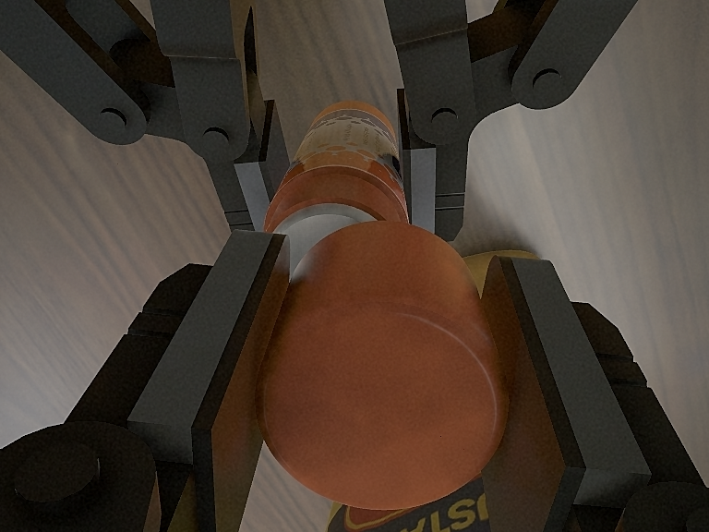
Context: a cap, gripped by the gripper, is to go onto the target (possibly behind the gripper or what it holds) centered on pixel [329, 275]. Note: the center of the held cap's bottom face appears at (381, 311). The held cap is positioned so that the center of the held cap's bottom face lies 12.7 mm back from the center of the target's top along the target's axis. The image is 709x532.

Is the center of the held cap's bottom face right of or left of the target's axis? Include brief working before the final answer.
Leading end at (381, 311), target at (329, 275)
Gap along the axis ≈ 12.7 mm
Pushed straight on, it lands at (381, 275)
Its miss has a component of 51.6 px right
Scale that way ≈ 6.2 px/mm
Offset = 51.6 / 6.2 = 8.3 mm
=> right
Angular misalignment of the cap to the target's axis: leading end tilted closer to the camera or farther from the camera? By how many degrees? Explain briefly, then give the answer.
If it were straight, the cap would be seen about 28° from end-on
It's seen about 26° from end-on
Its back end leans 28 - 26 = 2° closer to the camera, so its leading end points farther from the camera
=> 2 degrees farther
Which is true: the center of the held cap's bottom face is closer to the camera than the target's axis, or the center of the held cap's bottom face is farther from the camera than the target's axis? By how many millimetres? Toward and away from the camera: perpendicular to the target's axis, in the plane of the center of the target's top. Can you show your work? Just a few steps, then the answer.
Leading end at (381, 311), target at (329, 275)
Gap along the axis ≈ 12.7 mm
Pushed straight on, it lands at (381, 275)
Its miss has a component of 4.8 px closer to the camera
Scale that way ≈ 5.66 px/mm
Offset = 4.8 / 5.66 = 0.8 mm
=> 0.8 mm closer
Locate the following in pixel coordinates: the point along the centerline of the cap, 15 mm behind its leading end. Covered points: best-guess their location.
(381, 367)
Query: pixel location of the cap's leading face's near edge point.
(392, 220)
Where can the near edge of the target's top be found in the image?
(334, 208)
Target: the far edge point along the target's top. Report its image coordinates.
(325, 336)
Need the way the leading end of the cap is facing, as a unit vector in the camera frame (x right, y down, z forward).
[0.05, -0.38, 0.93]
